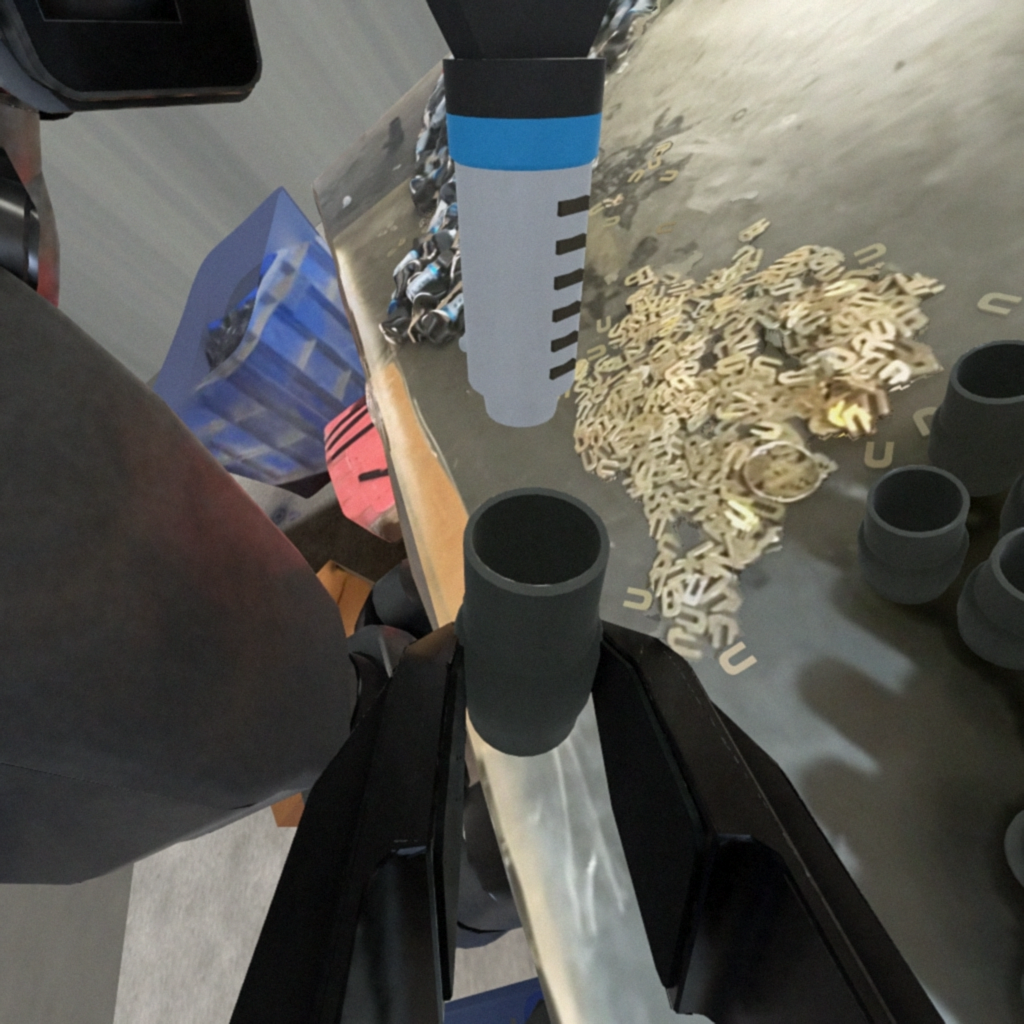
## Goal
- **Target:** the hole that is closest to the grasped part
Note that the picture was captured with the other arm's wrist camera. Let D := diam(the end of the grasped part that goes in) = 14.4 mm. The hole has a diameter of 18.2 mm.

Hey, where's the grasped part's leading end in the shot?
(521, 408)
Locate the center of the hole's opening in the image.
(537, 533)
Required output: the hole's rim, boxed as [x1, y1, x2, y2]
[472, 491, 602, 583]
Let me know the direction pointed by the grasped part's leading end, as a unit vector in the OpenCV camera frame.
[0.00, 0.75, 0.67]
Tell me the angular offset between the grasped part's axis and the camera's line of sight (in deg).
60°
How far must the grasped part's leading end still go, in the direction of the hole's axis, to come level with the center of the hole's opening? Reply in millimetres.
12.4 mm
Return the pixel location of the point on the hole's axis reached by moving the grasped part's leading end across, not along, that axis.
(541, 463)
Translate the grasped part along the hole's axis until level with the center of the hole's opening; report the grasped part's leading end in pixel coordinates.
(518, 476)
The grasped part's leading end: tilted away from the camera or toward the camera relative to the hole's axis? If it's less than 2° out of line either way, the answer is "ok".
ok
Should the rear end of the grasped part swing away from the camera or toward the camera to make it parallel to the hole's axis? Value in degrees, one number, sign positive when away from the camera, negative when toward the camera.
-1
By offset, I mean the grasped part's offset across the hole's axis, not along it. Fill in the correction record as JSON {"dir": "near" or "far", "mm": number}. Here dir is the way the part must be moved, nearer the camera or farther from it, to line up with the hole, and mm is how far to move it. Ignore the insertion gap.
{"dir": "near", "mm": 12.8}
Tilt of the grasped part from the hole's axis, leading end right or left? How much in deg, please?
right, 1°
